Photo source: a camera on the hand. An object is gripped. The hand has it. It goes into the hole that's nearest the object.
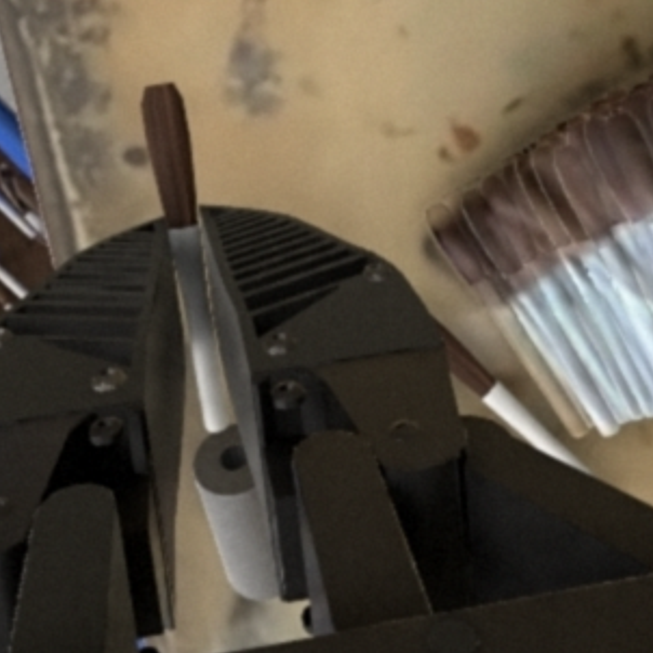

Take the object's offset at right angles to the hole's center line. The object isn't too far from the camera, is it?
No, it isn't.
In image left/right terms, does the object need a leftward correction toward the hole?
No
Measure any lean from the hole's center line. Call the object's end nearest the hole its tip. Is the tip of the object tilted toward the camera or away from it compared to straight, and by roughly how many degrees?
Toward the camera, 12.7°
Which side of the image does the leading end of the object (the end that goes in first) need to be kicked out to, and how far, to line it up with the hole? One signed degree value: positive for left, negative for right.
-6.4°
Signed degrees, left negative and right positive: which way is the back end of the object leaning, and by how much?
+6.4°
